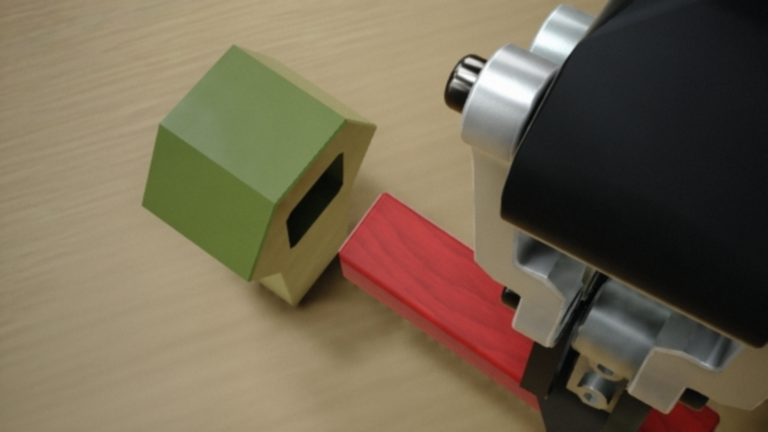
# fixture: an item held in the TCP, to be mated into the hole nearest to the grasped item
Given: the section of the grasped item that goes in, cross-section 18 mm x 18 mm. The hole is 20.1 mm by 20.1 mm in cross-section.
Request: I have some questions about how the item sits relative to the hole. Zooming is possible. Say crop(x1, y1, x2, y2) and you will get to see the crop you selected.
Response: crop(220, 92, 560, 432)
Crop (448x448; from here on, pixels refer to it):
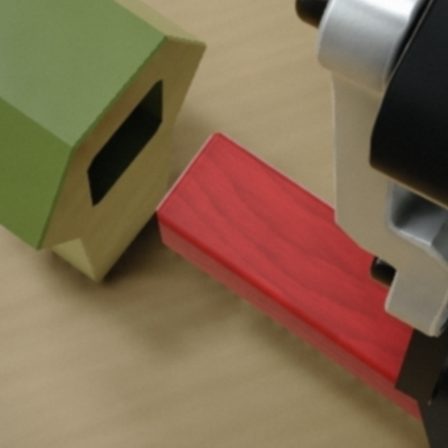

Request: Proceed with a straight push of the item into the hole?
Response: Not yet. Roll the item 6° clockwise, as seen from its rear end. Then push it straight in.

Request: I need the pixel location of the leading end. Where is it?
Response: (185, 184)

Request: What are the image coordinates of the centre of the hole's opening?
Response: (126, 144)

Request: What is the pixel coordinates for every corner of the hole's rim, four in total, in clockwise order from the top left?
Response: (162, 74), (162, 124), (93, 210), (86, 166)

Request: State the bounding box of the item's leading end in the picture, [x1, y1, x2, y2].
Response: [149, 124, 216, 239]

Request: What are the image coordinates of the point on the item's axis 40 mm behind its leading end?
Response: (388, 322)

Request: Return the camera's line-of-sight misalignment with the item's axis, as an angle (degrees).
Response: 80°

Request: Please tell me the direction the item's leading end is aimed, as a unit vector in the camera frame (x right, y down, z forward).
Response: [-0.82, -0.55, 0.17]

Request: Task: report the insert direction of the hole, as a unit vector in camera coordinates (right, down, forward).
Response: [-0.81, -0.55, 0.18]

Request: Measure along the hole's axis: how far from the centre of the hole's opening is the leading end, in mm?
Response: 12 mm

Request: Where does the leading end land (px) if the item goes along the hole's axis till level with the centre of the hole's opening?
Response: (126, 144)

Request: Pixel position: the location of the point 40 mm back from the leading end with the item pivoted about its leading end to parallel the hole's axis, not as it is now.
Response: (387, 323)
